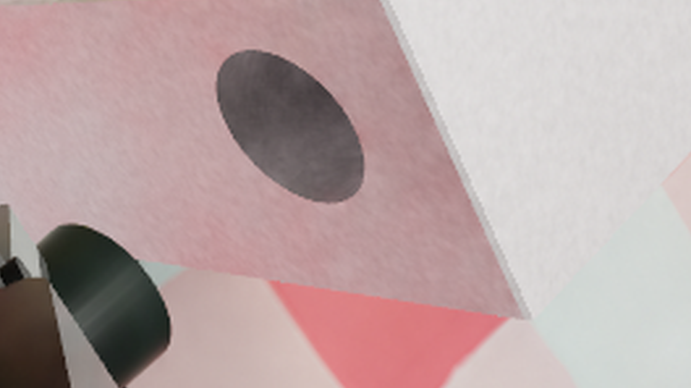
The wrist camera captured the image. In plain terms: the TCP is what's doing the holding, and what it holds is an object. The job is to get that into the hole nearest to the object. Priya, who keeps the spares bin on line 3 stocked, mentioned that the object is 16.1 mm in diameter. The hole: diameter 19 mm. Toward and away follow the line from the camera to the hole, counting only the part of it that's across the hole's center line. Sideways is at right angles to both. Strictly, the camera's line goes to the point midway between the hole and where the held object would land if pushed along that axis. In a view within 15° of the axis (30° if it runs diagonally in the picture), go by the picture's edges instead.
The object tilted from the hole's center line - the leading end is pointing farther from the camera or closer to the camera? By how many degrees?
Farther, 4°

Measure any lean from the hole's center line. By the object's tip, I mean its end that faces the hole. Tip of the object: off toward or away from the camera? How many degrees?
Away, 4°

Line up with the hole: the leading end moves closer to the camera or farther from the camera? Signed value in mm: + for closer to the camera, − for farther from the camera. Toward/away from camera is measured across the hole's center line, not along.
3.0

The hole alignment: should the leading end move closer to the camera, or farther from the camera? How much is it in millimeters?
Closer, 3.0 mm

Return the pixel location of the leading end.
(109, 289)

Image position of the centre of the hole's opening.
(287, 127)

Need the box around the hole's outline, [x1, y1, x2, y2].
[215, 50, 364, 203]

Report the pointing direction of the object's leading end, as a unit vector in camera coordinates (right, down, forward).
[0.70, -0.52, 0.48]

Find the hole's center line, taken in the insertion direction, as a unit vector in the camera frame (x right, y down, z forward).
[0.72, -0.54, 0.43]

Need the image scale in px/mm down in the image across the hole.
9.8

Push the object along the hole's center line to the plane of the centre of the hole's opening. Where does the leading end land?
(277, 140)
